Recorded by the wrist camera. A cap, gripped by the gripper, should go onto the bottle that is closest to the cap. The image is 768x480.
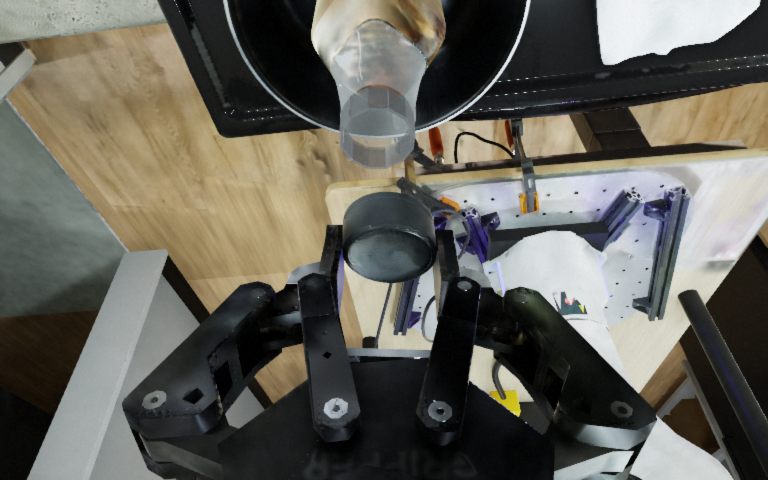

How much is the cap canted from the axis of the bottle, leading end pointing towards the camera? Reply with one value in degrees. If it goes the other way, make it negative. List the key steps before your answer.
Leading end at (388, 222)
10 mm back along its center line: (389, 240)
If it were straight, that would be at (389, 240)
The difference has a component of 0.2 px farther from the camera
At about 1.54 px/mm, that's 0.2 / 1.54 = 0.1 mm
Its rear end leans asin(0.1 / 10) = 1° that way, so its leading end points closer to the camera
So: 1
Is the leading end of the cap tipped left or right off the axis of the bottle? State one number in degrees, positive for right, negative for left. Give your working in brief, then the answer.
Leading end at (388, 222)
10 mm back along its center line: (389, 240)
If it were straight, that would be at (389, 240)
The difference has a component of 0.0 px left
At about 2.36 px/mm, that's 0.0 / 2.36 = 0.0 mm
Its rear end leans asin(0.0 / 10) = 0° that way
So: 0
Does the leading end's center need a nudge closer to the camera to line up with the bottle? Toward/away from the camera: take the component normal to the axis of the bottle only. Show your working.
Leading end at (388, 222), bottle at (377, 140)
Gap along the axis ≈ 32.2 mm
Pushed straight on, it lands at (387, 174)
Its miss has a component of 33.8 px farther from the camera
Scale that way ≈ 1.69 px/mm
Offset = 33.8 / 1.69 = 20.0 mm
So: yes
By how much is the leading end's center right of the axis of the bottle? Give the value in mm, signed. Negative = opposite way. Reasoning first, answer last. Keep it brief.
Leading end at (388, 222), bottle at (377, 140)
Gap along the axis ≈ 32.2 mm
Pushed straight on, it lands at (387, 174)
Its miss has a component of 9.5 px right
Scale that way ≈ 2.14 px/mm
Offset = 9.5 / 2.14 = 4.4 mm
So: 4.4
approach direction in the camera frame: [-0.01, -0.76, 0.65]
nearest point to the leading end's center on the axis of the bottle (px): (377, 189)
